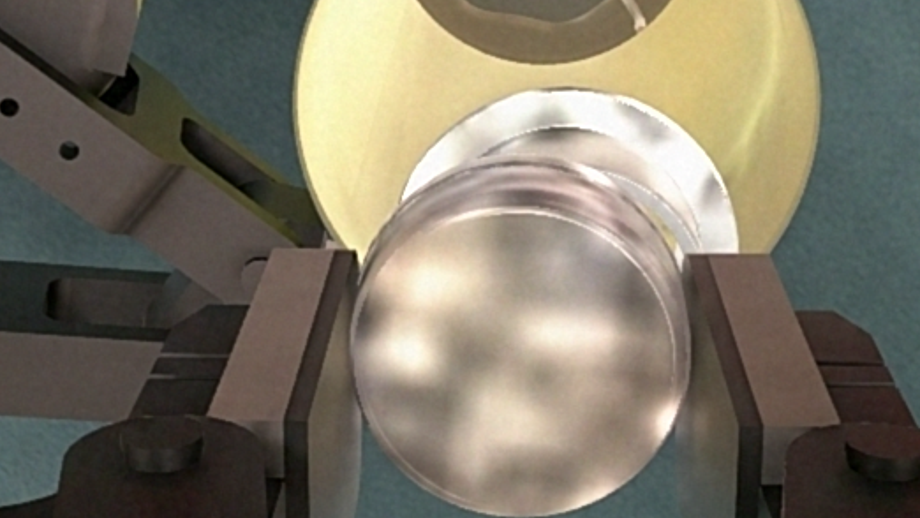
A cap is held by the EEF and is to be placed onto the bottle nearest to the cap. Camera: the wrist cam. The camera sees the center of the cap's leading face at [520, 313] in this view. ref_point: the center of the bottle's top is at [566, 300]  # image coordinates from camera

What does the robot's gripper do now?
Swing the cap's tail end 4 degrees away from the viewer, pivoting on its leading end. Move the cap 4 mm to the right. Then guide it straight on.
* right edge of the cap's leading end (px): [685, 305]
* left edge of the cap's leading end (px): [355, 320]
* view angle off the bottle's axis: 22 degrees
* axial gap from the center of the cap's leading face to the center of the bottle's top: 4 mm
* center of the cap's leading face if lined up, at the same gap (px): [568, 316]
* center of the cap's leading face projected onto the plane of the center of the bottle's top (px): [519, 298]
